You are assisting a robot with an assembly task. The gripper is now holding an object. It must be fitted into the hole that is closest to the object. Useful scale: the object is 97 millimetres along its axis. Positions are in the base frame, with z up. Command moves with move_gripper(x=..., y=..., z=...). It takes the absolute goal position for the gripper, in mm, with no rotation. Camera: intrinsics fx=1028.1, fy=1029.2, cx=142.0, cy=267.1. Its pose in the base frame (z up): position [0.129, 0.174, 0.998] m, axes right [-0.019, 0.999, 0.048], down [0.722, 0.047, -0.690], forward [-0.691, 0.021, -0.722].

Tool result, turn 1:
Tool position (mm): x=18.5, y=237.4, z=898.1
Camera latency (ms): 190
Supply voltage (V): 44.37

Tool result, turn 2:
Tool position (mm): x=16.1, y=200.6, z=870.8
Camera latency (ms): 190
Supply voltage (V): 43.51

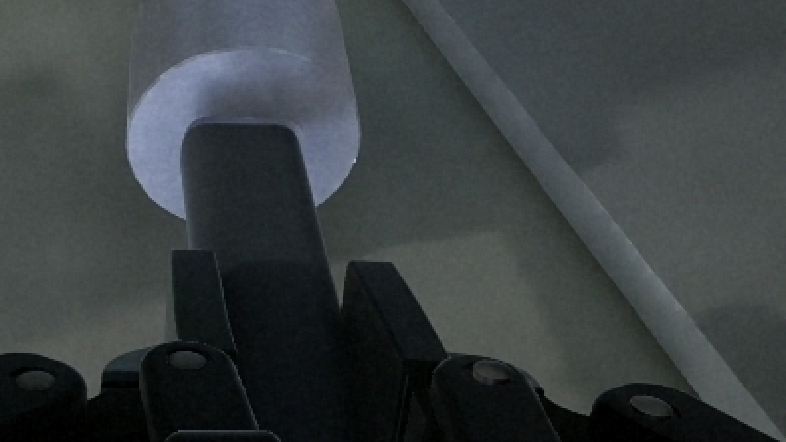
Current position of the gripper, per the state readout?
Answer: x=16.1, y=200.6, z=870.8
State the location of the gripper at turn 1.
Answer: x=18.5, y=237.4, z=898.1
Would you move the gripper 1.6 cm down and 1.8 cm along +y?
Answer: move_gripper(x=16.1, y=218.6, z=854.8)
